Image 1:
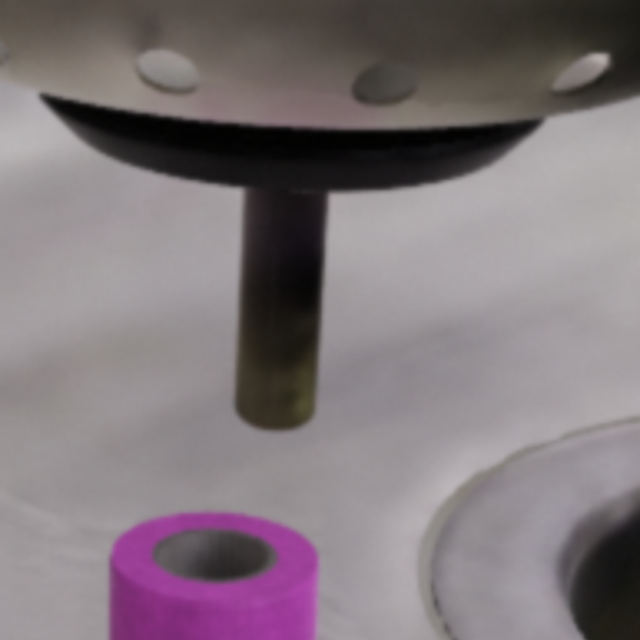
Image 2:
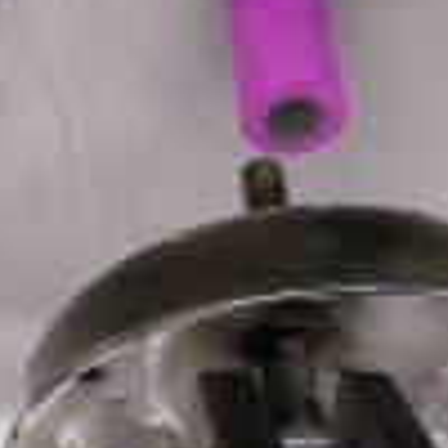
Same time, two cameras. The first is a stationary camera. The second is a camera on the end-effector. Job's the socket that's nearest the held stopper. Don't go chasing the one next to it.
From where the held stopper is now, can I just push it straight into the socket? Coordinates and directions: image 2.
Not yet. Shift the held stopper 6 mm right and 2 mm to the far side. Then slide it straight in.
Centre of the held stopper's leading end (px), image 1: (274, 421)
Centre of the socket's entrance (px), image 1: (214, 554)
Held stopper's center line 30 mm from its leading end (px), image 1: (292, 62)
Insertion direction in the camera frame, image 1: [-0.02, 0.95, 0.31]
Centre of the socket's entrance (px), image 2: (294, 119)
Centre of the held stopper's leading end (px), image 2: (261, 167)
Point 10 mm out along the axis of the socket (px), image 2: (302, 167)
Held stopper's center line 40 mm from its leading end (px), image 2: (291, 388)
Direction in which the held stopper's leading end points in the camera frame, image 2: [-0.03, -0.86, 0.51]
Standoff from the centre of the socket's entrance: 10 mm
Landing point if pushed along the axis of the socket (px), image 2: (254, 119)
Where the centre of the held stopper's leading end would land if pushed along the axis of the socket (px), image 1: (269, 533)
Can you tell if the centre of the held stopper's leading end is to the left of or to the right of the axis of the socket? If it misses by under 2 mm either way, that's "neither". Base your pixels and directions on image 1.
Right
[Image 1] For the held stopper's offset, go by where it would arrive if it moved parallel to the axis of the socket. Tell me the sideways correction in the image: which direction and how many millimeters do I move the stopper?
Left, 4 mm
